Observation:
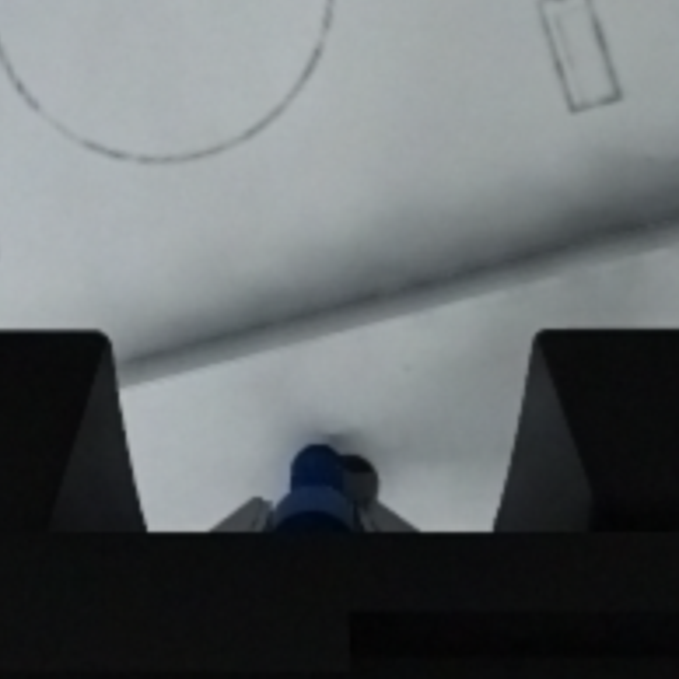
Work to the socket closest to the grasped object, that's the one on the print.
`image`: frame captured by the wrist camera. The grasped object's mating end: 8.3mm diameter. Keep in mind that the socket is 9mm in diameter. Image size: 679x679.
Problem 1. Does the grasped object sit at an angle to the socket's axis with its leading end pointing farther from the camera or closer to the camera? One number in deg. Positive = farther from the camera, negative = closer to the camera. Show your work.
If it were straight, the grasped object would be seen about 25° from end-on
It's seen about 22° from end-on
Its back end leans 25 - 22 = 3° closer to the camera, so its leading end points farther from the camera
Answer: 3
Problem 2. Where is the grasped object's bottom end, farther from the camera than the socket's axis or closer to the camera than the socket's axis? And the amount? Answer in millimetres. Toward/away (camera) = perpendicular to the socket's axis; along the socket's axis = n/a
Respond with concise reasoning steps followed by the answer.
Leading end at (318, 470), socket at (350, 485)
Gap along the axis ≈ 2.1 mm
Pushed straight in, it lands at (319, 464)
Its miss has a component of 10.7 px closer to the camera
Scale that way ≈ 6.48 px/mm
Offset = 10.7 / 6.48 = 1.7 mm
Answer: closer, 1.7 mm
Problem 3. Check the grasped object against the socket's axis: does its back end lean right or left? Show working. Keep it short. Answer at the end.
Leading end at (318, 470)
10 mm back along its center line: (316, 499)
If it were straight, that would be at (309, 501)
The difference has a component of 5.9 px right
At about 7.03 px/mm, that's 5.9 / 7.03 = 0.8 mm
Its back end leans asin(0.8 / 10) = 5° that way, so its leading end points left
Answer: right
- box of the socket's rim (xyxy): [321, 455, 379, 514]
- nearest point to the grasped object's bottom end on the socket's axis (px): (348, 491)
